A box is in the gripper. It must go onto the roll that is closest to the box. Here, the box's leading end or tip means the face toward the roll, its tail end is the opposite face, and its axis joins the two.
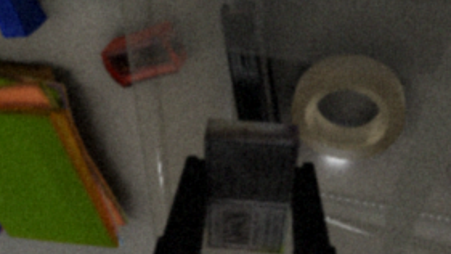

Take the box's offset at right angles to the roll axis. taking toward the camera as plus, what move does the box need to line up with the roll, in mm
-2 mm

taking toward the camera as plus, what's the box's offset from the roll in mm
+2 mm

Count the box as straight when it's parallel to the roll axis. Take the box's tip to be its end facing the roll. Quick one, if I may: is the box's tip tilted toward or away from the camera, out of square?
Away

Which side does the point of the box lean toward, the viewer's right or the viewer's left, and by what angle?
The viewer's left, 9°

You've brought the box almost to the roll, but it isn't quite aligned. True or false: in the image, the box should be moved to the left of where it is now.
False
